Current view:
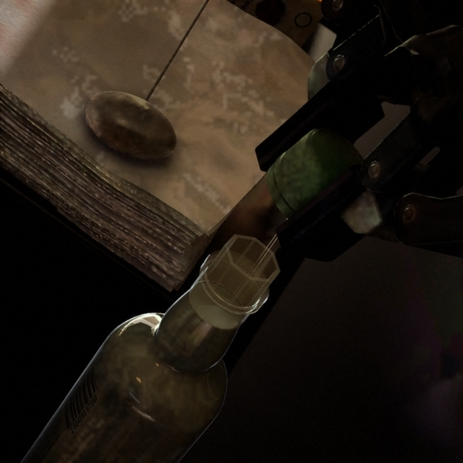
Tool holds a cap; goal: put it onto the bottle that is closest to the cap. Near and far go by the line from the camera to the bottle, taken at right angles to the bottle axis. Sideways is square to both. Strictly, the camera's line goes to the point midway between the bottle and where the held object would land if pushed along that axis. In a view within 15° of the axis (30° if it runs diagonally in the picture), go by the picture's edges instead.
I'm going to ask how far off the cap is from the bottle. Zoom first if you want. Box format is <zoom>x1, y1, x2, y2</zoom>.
<zoom>170, 100, 400, 330</zoom>
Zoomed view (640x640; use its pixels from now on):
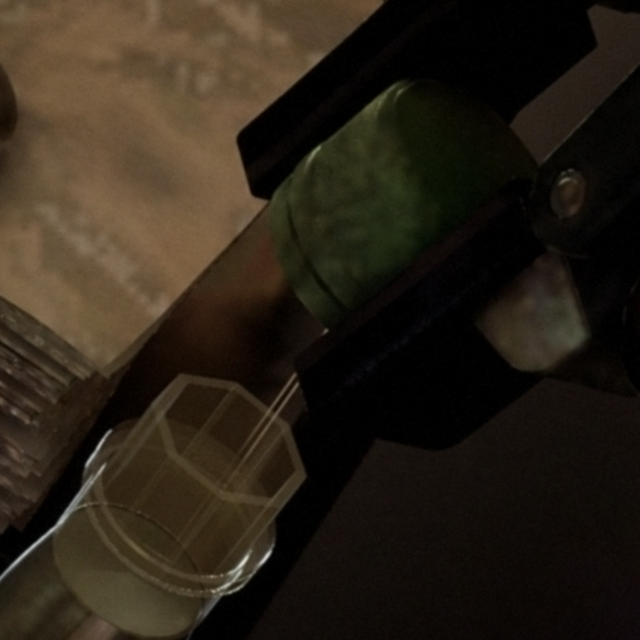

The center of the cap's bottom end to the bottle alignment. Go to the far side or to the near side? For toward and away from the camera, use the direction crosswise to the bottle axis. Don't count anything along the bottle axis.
far side

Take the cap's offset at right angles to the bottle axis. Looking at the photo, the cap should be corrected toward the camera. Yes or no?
No

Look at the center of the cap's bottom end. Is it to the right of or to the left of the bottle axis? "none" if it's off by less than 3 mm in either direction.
none

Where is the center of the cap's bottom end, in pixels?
(355, 269)

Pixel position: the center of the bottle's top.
(229, 440)

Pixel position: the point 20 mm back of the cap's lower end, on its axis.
(474, 168)

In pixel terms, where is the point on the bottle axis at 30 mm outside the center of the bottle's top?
(358, 271)

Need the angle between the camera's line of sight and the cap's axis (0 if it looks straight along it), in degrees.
57°

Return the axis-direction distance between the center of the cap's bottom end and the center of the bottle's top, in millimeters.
32.8 mm

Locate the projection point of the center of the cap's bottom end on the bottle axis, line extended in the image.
(370, 255)

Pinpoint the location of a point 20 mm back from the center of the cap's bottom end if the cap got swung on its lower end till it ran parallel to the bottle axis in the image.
(448, 146)
